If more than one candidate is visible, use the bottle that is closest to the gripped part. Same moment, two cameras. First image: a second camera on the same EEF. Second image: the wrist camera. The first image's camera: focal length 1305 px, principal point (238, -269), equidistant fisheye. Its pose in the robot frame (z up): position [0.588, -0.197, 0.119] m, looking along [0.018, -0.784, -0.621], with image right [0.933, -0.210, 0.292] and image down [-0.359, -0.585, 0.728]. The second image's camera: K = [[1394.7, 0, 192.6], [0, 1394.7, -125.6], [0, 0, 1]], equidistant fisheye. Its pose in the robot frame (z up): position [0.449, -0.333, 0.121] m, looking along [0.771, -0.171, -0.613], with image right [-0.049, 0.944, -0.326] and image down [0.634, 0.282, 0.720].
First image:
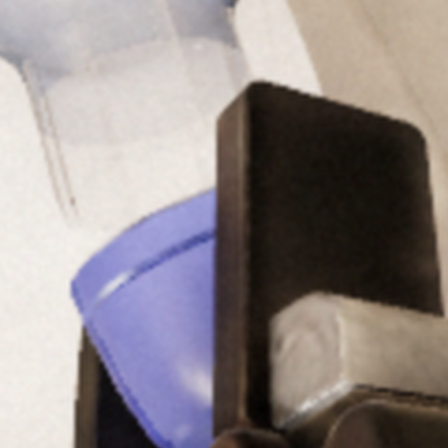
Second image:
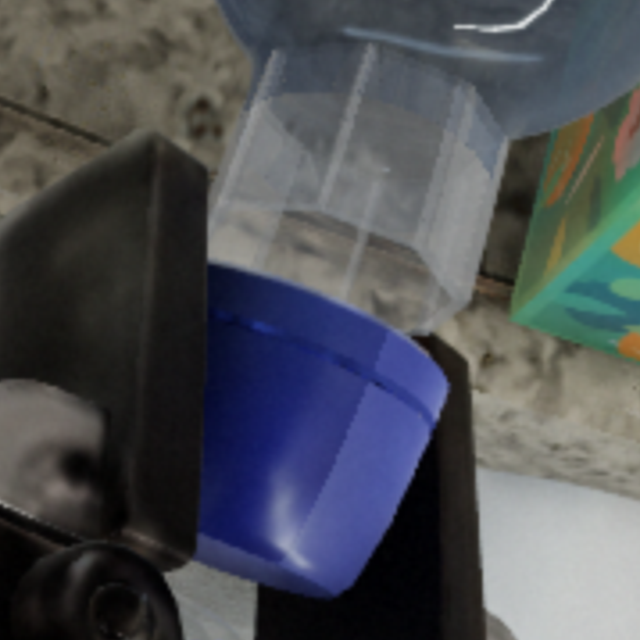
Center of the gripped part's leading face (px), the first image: (201, 234)
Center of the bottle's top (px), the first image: (169, 186)
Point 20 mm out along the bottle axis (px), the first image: (221, 354)
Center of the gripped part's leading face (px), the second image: (283, 327)
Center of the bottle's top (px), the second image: (328, 272)
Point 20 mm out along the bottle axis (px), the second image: (260, 473)
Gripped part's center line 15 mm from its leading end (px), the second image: (222, 479)
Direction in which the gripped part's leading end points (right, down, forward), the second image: [0.37, -0.78, 0.52]
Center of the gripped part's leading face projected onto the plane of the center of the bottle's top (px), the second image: (301, 271)
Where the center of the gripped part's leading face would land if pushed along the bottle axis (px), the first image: (186, 188)
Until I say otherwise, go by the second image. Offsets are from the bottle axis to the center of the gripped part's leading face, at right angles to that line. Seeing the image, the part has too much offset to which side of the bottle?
The left
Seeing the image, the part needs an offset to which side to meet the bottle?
The right
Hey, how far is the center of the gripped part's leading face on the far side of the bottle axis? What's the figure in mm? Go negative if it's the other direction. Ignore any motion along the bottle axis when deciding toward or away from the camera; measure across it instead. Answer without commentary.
2
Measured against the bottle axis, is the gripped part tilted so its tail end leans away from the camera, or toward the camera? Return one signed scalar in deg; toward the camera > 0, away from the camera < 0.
-6
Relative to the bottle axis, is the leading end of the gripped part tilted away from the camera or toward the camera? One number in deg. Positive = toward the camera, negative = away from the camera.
6
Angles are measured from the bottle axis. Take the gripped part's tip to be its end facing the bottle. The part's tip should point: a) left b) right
a
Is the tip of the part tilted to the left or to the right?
The tip is tilted to the right.
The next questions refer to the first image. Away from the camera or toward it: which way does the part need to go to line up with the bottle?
toward
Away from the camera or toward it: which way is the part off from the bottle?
away
